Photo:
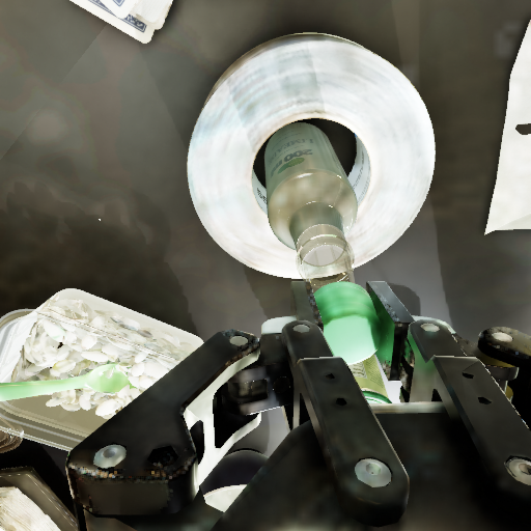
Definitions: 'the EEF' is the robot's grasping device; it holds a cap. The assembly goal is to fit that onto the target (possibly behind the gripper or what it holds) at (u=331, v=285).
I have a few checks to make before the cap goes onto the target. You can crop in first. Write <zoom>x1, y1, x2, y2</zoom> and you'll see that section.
<zoom>260, 230, 380, 350</zoom>
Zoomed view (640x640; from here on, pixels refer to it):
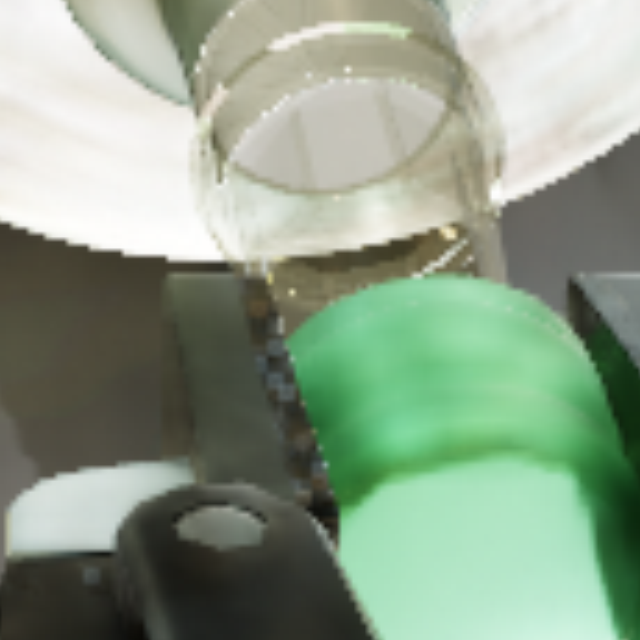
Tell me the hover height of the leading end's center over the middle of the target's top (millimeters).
11.3
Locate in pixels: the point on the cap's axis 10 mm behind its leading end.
(446, 507)
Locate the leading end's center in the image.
(421, 417)
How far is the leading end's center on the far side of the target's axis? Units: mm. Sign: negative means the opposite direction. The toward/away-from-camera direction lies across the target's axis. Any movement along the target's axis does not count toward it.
+3.2
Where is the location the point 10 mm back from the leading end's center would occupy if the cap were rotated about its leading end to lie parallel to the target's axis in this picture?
(445, 509)
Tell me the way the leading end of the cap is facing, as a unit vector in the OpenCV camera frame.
[-0.03, -0.53, 0.85]
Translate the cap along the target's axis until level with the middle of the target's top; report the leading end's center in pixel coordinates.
(397, 324)
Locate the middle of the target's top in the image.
(379, 294)
